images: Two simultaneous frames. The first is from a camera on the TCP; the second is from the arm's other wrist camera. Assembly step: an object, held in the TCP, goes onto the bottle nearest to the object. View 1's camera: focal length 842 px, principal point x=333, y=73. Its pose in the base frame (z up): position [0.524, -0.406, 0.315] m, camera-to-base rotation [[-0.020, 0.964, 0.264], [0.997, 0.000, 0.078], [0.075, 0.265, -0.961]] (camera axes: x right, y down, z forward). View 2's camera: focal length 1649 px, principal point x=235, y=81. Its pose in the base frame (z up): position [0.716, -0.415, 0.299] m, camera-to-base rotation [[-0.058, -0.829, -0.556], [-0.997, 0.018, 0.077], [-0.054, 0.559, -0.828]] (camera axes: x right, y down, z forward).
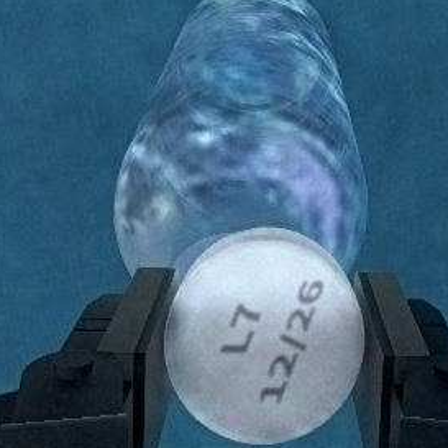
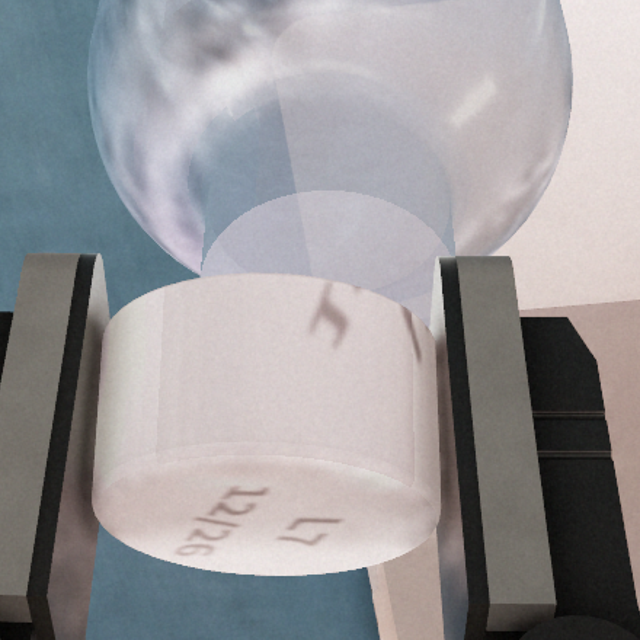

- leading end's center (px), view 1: x=265, y=319
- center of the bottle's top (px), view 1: x=235, y=296
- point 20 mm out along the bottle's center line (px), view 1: x=230, y=360
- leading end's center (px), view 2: x=269, y=349
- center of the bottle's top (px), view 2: x=328, y=292
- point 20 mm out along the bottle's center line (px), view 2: x=326, y=440
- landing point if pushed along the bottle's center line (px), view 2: x=272, y=293
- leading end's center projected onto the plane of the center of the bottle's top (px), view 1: x=265, y=295
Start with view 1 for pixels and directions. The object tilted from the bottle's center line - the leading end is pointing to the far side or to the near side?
far side
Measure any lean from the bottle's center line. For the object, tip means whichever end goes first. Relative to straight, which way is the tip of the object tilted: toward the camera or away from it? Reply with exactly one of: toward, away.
away
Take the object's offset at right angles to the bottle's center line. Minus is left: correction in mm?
-5.6 mm
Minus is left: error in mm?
5.6 mm
